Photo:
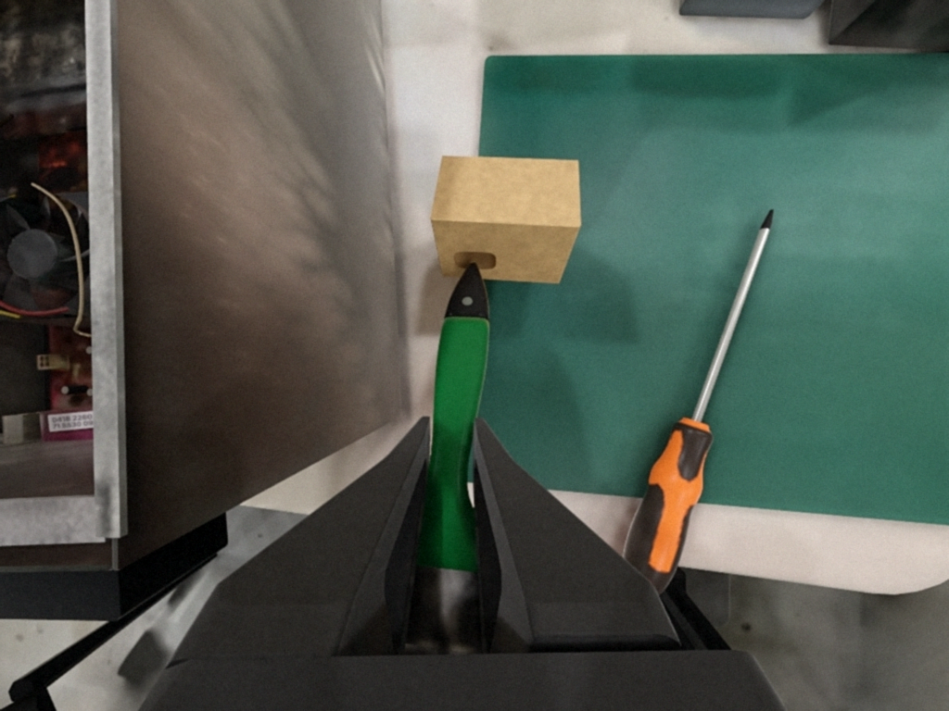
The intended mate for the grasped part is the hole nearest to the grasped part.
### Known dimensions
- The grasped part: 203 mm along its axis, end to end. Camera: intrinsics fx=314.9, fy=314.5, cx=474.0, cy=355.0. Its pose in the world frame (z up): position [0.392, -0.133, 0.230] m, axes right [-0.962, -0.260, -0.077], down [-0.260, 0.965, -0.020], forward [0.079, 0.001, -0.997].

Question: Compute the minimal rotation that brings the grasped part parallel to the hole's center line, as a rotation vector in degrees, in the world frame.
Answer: [-7, -1, -1]
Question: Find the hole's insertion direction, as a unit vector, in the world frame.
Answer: [0.18, -0.92, -0.36]
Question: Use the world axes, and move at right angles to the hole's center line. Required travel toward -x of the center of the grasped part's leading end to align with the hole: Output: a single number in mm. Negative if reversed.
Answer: 0.4
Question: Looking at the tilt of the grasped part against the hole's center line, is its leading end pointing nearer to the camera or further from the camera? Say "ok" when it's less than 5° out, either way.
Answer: Further
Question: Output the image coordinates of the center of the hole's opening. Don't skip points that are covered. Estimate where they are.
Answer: (475, 260)
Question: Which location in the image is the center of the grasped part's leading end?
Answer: (473, 263)
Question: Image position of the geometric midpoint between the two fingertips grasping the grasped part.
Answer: (452, 429)
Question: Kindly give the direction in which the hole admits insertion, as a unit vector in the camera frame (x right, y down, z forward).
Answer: [0.09, -0.92, 0.37]
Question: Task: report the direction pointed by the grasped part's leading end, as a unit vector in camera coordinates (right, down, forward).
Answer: [0.09, -0.88, 0.48]
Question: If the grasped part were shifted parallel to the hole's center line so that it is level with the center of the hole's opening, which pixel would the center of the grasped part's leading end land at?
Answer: (474, 261)
